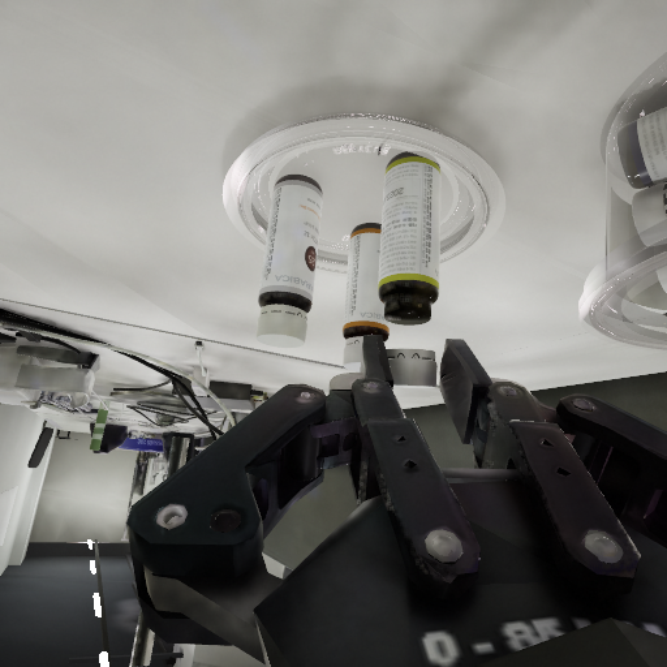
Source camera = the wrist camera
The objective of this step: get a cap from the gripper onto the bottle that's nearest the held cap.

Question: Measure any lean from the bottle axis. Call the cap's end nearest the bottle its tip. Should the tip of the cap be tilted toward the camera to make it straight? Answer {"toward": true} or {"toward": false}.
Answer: {"toward": false}

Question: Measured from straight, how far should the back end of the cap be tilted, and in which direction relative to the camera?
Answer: 10°, toward the camera

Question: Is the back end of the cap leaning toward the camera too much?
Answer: No
